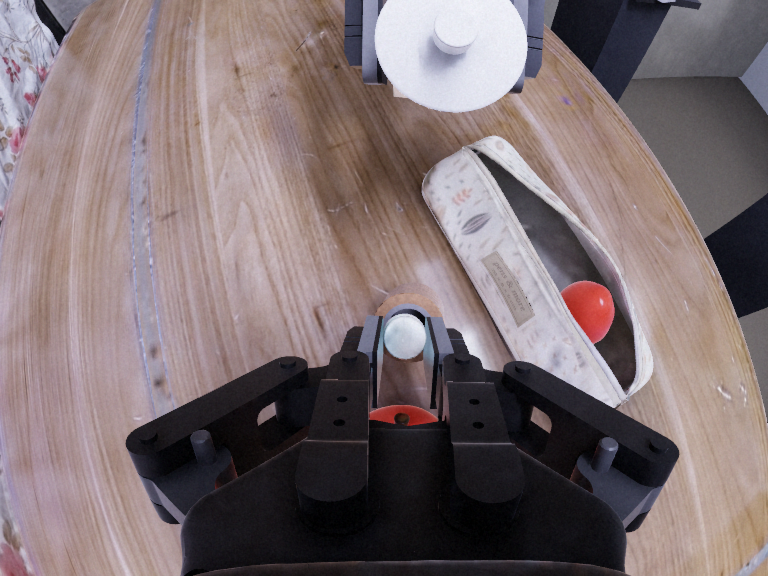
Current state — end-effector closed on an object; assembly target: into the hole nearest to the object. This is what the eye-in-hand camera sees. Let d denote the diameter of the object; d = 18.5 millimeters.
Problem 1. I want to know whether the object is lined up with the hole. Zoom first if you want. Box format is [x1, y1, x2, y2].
[350, 280, 460, 390]
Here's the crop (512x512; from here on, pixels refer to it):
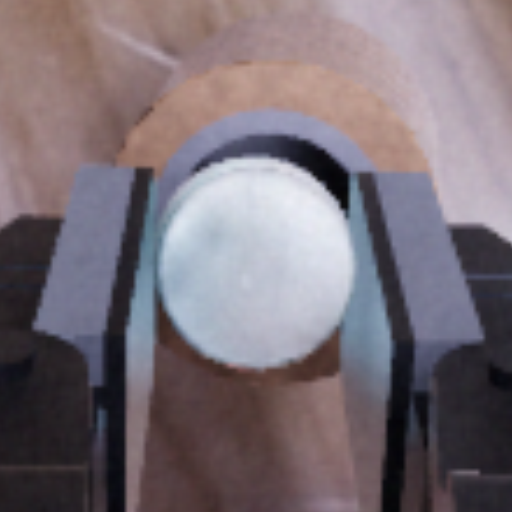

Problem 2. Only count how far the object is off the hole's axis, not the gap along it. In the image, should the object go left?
No

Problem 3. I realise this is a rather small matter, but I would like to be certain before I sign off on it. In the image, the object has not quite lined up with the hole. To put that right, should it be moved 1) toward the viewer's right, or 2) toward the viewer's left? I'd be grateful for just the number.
1

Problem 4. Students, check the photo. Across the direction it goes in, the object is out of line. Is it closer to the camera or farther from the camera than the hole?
Closer

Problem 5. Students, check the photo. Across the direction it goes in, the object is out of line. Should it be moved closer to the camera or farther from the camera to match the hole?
Farther

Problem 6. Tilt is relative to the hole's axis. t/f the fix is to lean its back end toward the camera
false

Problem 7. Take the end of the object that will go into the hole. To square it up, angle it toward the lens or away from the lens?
Toward the lens

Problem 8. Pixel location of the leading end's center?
(252, 256)

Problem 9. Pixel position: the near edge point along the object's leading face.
(281, 160)

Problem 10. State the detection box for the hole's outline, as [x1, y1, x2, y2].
[173, 133, 368, 320]

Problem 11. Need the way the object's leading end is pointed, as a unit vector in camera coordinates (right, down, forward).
[0.04, 0.07, 1.00]

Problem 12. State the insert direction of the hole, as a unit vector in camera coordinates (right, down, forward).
[0.15, -0.17, 0.97]

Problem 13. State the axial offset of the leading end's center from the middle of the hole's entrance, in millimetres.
15.3

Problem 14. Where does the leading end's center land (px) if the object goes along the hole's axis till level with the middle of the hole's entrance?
(266, 212)

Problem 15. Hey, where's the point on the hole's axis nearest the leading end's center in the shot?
(256, 273)
